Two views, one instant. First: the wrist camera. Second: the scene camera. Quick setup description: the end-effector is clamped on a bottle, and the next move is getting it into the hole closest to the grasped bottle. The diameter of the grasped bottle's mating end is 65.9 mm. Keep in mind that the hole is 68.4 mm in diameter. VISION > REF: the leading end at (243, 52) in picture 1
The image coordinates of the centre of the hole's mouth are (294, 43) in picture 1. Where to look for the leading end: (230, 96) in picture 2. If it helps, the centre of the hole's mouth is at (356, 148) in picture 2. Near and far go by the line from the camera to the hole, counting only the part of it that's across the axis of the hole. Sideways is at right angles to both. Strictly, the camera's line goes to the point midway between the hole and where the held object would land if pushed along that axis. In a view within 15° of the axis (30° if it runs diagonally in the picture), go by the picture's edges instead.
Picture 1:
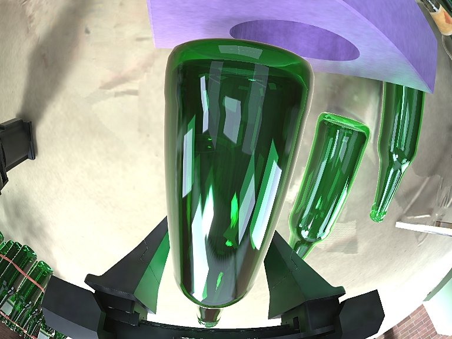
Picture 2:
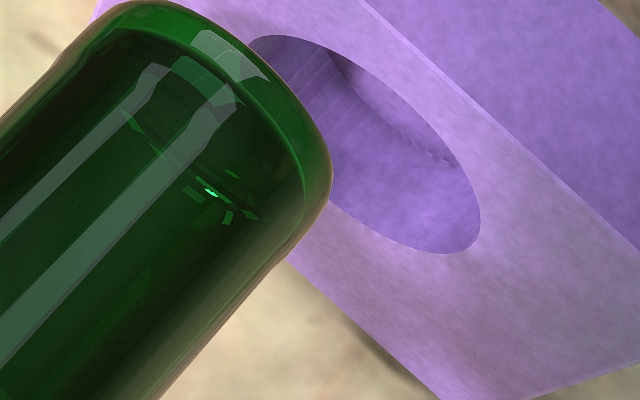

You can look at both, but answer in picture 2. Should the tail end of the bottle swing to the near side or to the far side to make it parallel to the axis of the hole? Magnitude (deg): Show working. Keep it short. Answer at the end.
If it were straight, the bottle would be seen about 67° from end-on
It's seen about 67° from end-on
Its tail end leans 67 - 67 = 0°
Answer: 0 degrees
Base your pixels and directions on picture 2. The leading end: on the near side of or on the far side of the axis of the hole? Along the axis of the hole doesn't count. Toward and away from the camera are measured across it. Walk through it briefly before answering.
Picture 2: leading end at (230, 96), hole at (356, 148)
Picture 1: leading end at (243, 52), hole at (294, 43)
Let g be the gap along the axis, d the offset away from picture 2's camera, and s the offset to the right in picture 2
s ≈ -29.0 mm
In picture 2 it looks 9.8 mm out along the axis: 0.91 g + 0.41 d + 0.02 s = 9.8
In picture 1 it looks -22.2 mm across the axis (right is positive): -0.6 d + 0.8 s = -22.2
Solving: g = 12.2 mm, d = -1.7 mm
Answer: near side
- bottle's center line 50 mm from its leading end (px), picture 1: (230, 154)
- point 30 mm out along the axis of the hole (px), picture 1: (287, 96)
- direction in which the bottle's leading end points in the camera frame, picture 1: [0.11, -0.90, -0.43]
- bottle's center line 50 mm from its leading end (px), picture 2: (81, 255)
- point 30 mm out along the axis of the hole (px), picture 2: (275, 241)
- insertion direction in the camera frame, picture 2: [0.61, -0.70, 0.38]
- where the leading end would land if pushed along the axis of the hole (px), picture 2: (264, 60)
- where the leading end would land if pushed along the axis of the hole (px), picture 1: (246, 27)
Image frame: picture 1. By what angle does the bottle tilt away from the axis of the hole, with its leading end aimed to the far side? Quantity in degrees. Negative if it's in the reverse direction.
0
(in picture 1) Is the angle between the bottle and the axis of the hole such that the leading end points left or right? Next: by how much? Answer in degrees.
0 degrees
